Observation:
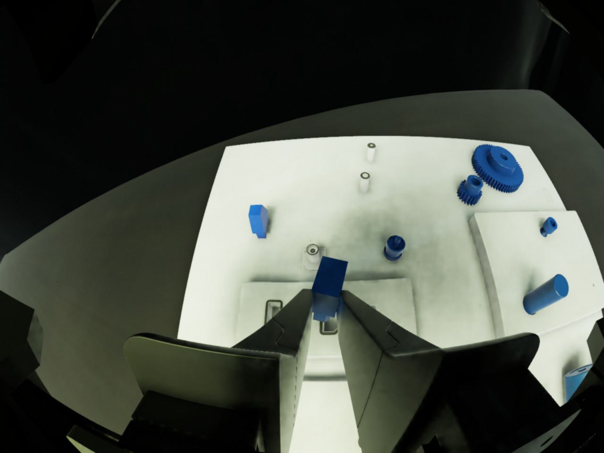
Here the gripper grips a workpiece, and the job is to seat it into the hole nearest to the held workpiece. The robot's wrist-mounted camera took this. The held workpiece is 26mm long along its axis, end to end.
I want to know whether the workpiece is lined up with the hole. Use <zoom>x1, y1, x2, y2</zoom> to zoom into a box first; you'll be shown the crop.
<zoom>300, 250, 400, 350</zoom>
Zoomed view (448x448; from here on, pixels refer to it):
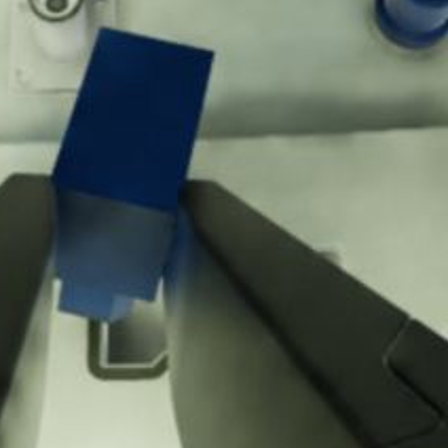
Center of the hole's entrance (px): (140, 299)
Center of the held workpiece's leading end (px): (109, 259)
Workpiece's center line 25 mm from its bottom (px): (135, 122)
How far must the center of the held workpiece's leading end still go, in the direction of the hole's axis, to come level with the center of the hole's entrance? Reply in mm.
Can't tell exactly from nearly end-on: about 24 to 41 mm. A look from the side would help.
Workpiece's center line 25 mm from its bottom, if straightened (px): (100, 194)
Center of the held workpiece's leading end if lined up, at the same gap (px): (137, 239)
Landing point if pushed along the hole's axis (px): (117, 315)
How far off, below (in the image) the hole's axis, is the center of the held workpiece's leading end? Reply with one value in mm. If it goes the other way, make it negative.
+2
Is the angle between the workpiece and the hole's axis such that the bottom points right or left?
Left
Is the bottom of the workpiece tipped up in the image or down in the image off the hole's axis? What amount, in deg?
Down, 18 degrees
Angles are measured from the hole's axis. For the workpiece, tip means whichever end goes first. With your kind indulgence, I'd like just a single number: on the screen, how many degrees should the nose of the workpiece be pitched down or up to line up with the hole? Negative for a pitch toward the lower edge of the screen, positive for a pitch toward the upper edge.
+18°
